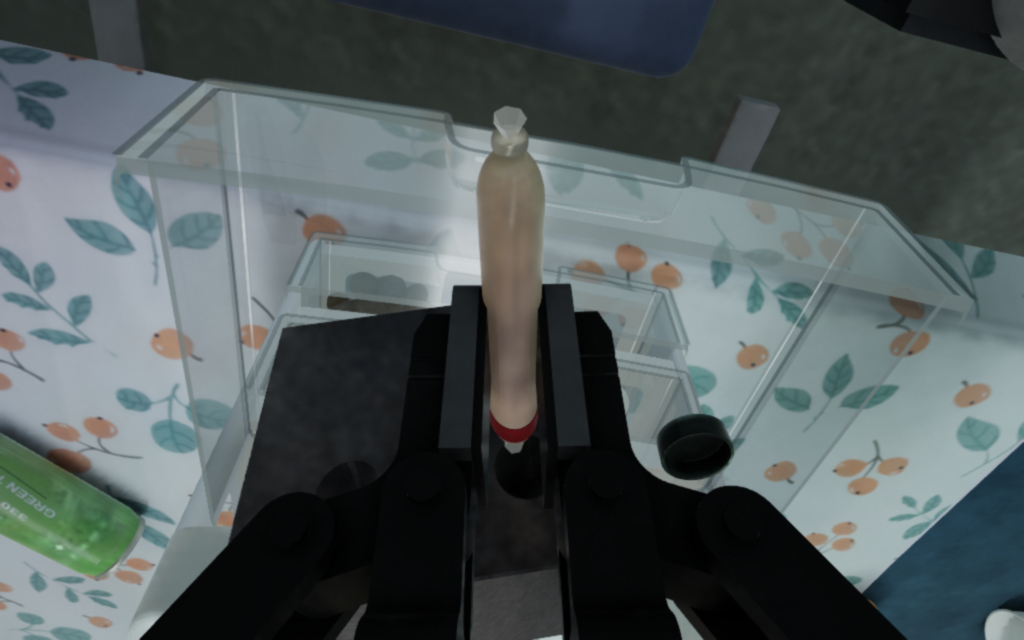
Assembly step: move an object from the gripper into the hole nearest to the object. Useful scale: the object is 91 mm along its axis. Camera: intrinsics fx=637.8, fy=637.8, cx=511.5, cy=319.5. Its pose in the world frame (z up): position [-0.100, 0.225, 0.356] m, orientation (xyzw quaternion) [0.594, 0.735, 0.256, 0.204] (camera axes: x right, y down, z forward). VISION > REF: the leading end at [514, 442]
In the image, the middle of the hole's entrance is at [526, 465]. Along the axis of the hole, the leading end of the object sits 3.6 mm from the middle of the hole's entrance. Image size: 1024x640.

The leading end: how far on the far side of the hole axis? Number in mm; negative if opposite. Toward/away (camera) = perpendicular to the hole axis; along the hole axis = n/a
4.8
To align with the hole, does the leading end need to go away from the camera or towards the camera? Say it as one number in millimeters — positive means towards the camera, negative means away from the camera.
4.8
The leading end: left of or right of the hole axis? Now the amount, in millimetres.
Left, 2.4 mm
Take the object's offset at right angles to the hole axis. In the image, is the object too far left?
Yes
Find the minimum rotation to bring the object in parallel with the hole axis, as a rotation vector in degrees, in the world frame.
[3, -10, 4]
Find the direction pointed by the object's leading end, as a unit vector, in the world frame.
[0.96, 0.22, -0.19]
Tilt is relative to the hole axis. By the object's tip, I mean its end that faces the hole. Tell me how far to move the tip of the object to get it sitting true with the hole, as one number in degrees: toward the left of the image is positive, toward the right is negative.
-3°
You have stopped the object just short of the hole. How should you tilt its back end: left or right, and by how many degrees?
Left, 3°
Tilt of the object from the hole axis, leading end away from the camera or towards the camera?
Away
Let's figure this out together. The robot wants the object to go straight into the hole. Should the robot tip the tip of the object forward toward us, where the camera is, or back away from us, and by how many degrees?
Forward toward us, 11 degrees.
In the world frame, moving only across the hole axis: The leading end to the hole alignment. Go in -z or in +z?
+z
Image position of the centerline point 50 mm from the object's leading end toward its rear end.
[512, 309]
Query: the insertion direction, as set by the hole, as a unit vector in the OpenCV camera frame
[0.07, 0.78, 0.62]
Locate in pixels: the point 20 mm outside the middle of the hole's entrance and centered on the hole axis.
[521, 409]
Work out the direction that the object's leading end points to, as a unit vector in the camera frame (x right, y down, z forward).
[0.01, 0.66, 0.75]
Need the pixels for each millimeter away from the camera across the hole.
3.2
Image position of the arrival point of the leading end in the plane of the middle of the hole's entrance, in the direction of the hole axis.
[515, 451]
